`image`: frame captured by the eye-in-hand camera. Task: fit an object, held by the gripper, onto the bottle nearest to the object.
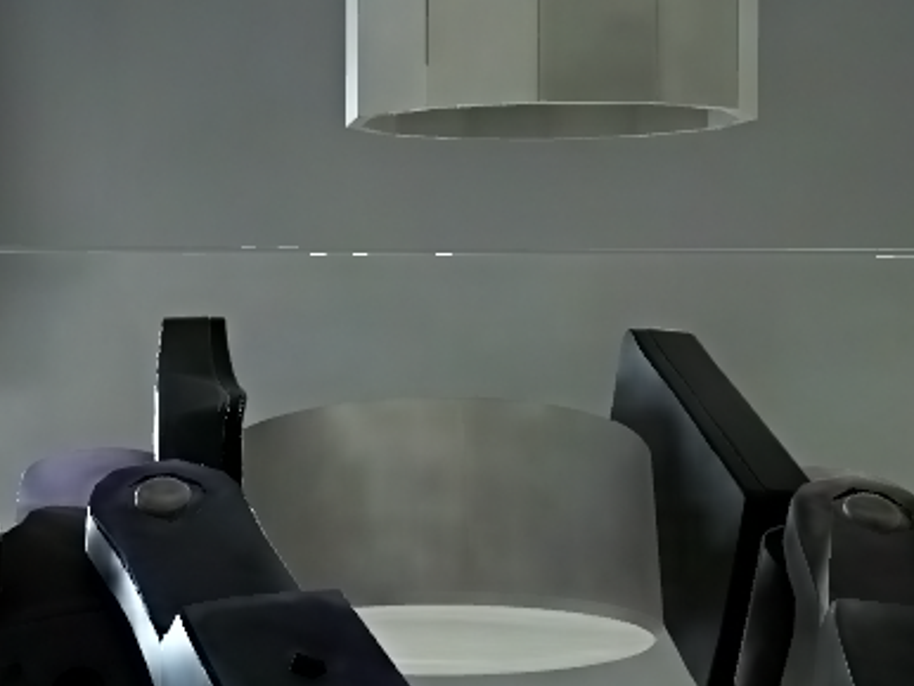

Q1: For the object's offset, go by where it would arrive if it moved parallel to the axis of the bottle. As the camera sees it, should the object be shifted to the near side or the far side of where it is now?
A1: the near side

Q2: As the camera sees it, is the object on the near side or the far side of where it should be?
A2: the far side

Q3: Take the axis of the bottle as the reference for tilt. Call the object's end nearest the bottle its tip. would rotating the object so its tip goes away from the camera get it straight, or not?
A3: no

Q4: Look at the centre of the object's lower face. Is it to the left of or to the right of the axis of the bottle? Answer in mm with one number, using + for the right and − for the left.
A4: -11

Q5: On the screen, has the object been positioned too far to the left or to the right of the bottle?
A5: It has been positioned too far to the left.

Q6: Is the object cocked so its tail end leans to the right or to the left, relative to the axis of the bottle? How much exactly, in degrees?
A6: 3.4° right

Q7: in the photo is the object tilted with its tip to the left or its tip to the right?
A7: left

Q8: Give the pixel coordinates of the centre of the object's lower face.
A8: [425, 461]

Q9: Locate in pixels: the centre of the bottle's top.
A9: [544, 124]

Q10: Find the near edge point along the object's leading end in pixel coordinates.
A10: [412, 395]

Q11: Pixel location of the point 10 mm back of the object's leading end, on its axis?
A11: [429, 557]

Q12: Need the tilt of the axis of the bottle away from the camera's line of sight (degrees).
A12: 85.1

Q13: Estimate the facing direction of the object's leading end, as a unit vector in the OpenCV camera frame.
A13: [0.03, -0.93, 0.37]

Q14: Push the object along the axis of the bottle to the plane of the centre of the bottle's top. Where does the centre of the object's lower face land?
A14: [429, 132]
